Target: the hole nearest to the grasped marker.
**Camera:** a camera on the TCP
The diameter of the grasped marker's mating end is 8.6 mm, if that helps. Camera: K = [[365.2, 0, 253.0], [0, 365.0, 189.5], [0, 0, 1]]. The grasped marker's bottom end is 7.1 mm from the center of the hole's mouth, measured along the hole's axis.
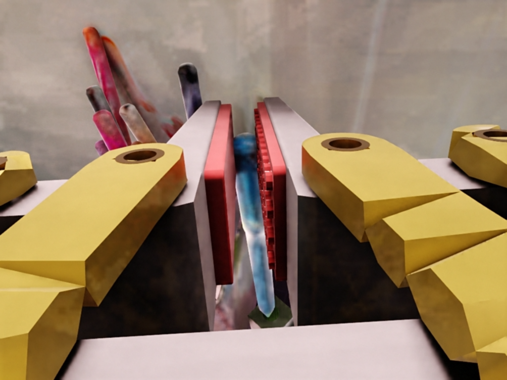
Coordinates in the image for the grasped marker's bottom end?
(268, 315)

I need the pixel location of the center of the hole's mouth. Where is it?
(270, 312)

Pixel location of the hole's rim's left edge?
(262, 314)

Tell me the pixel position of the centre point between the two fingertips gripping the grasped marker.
(244, 140)

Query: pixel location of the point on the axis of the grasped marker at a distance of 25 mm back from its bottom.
(265, 296)

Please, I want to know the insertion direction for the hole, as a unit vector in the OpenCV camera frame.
[0.09, 0.63, 0.77]

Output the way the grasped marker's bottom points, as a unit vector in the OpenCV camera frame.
[0.08, 0.65, 0.76]

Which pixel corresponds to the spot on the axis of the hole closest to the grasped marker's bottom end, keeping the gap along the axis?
(270, 308)

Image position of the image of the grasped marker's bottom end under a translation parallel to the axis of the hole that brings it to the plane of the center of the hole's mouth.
(268, 320)

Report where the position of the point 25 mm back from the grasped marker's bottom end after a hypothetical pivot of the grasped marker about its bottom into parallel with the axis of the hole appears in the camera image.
(265, 297)

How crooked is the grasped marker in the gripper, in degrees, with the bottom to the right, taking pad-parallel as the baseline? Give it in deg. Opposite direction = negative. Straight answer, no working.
+3.1

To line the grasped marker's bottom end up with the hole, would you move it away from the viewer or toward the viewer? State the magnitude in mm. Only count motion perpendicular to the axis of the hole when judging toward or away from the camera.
Away, 4.1 mm

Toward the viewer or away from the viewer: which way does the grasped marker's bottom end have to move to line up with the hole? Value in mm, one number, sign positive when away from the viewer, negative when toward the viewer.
+4.1

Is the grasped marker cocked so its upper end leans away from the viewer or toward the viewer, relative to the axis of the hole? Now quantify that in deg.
Away, 1.1°

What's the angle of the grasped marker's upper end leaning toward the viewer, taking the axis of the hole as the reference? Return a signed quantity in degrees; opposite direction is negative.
-1.1
